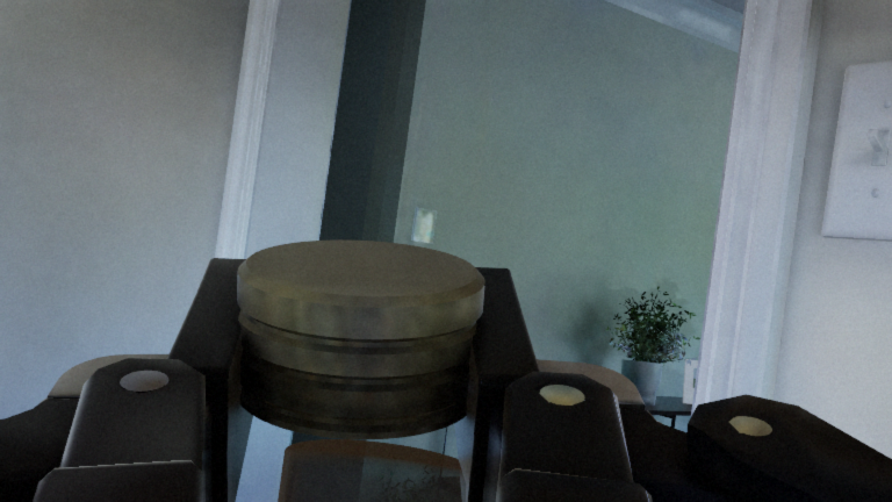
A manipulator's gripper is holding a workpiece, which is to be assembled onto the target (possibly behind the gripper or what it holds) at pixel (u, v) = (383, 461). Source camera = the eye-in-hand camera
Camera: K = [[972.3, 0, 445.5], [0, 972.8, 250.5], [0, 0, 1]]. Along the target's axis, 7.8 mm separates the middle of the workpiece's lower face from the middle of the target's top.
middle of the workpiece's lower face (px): (357, 391)
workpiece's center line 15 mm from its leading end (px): (362, 279)
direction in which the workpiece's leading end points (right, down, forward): [-0.07, 0.97, 0.22]
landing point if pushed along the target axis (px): (348, 451)
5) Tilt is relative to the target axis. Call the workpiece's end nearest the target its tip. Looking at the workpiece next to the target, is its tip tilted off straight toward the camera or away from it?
Its tip is tilted off away from the camera.
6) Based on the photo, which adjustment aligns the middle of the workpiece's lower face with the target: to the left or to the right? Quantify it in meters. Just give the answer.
right, 0.0045 m
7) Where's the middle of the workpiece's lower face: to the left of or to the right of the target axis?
left
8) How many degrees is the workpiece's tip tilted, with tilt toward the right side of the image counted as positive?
4°
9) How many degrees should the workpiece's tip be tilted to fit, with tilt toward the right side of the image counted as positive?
-4°
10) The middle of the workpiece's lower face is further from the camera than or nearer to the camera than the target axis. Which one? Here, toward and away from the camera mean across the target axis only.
further
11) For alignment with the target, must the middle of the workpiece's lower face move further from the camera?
no
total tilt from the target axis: 14°
